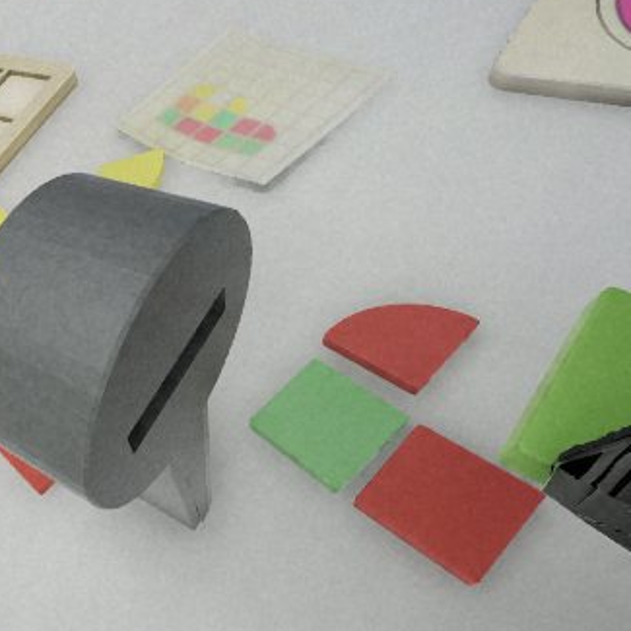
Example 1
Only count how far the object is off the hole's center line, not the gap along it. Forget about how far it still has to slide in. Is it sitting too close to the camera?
No
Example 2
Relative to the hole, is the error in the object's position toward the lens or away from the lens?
Away from the lens
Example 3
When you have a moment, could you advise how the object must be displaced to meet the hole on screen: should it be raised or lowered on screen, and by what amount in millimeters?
Lowered, 15.5 mm
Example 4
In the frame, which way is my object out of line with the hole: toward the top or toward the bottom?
top
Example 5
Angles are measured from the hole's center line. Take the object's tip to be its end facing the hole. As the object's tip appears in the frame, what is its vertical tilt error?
Tip tilted up
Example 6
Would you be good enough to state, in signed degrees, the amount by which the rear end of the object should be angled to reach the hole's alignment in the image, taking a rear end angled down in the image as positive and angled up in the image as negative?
-8.3°
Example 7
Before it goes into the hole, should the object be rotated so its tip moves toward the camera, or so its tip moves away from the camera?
It should be rotated so its tip moves away from the camera.
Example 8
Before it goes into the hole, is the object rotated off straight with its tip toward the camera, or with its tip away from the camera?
It's rotated with its tip toward the camera.
